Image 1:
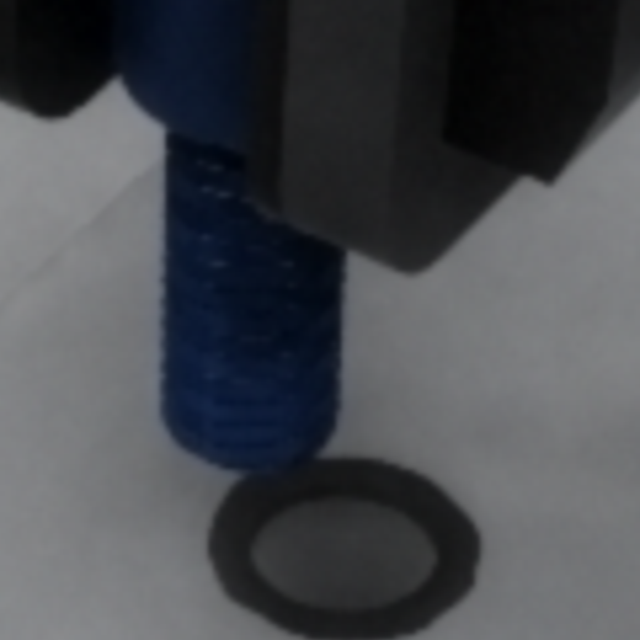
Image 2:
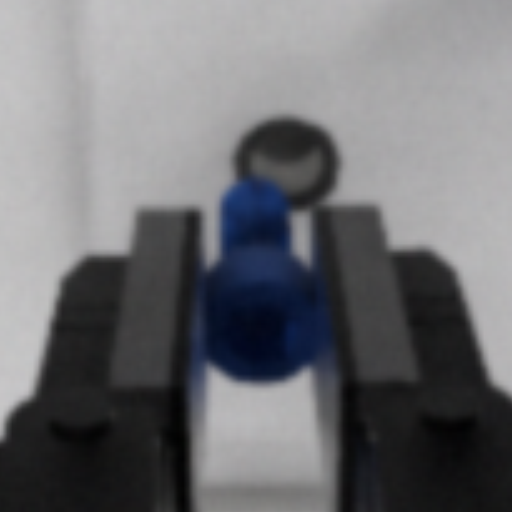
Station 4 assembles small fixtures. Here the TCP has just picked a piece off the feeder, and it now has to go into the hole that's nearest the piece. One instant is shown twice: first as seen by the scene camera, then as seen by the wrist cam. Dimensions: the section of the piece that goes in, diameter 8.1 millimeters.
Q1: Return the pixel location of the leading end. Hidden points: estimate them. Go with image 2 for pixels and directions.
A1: (254, 208)
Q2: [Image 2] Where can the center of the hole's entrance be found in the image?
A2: (287, 165)
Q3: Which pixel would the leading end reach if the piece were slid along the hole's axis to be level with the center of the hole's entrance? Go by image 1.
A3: (247, 539)
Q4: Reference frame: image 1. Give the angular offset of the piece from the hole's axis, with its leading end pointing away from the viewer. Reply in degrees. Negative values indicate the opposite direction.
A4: 1
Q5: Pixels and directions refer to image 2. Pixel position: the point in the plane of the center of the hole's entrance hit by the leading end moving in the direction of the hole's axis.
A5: (254, 181)
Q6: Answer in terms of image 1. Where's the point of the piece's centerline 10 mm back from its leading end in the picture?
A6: (253, 251)
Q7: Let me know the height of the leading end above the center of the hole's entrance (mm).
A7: 7.4 mm
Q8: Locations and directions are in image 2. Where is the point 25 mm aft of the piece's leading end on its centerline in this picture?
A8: (257, 317)
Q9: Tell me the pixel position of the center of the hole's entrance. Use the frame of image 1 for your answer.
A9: (343, 546)
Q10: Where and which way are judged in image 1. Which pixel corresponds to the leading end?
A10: (249, 419)
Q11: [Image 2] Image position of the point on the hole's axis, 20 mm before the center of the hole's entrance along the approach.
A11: (291, 241)
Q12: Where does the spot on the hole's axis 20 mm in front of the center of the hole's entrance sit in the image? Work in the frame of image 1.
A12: (356, 209)
